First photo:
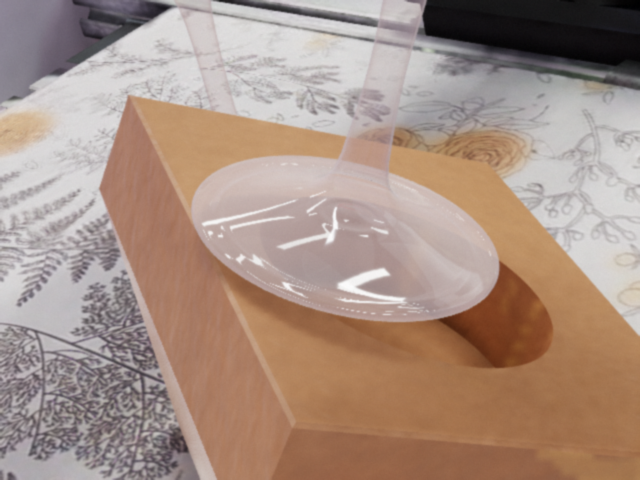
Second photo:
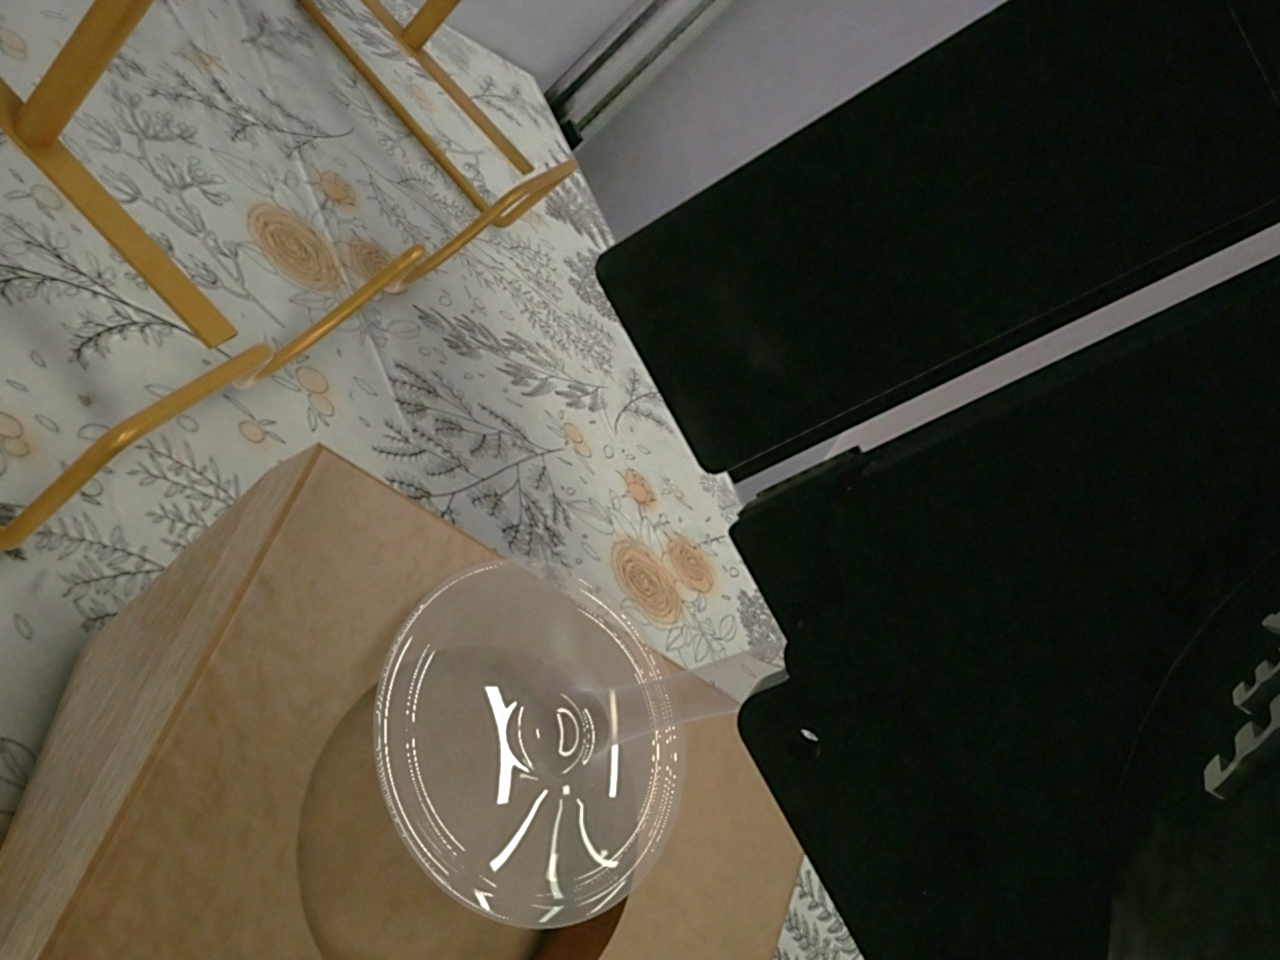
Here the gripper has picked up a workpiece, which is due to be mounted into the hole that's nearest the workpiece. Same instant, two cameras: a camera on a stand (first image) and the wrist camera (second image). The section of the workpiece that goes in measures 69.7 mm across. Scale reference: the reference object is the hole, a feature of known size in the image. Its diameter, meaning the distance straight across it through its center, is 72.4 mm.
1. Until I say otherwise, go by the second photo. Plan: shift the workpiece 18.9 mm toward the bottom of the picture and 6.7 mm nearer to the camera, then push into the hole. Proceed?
No. Swing the workpiece's tail end 7 deg toward the bottom of the picture and 3 deg nearer to the camera, pivoting on its leading end. Then make that move, and guide it straight in.
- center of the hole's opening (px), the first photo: (408,275)
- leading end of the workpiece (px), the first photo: (345,236)
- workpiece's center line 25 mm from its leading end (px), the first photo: (370,136)
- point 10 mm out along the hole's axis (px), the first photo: (423,239)
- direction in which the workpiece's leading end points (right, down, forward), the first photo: [-0.21, 0.86, 0.47]
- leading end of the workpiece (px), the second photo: (537,736)
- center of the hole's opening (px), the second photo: (481,836)
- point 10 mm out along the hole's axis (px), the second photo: (506,838)
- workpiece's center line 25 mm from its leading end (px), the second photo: (614,715)
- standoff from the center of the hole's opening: 8.0 mm
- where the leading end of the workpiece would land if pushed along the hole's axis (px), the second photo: (517,737)
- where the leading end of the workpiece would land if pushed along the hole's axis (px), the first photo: (333,267)
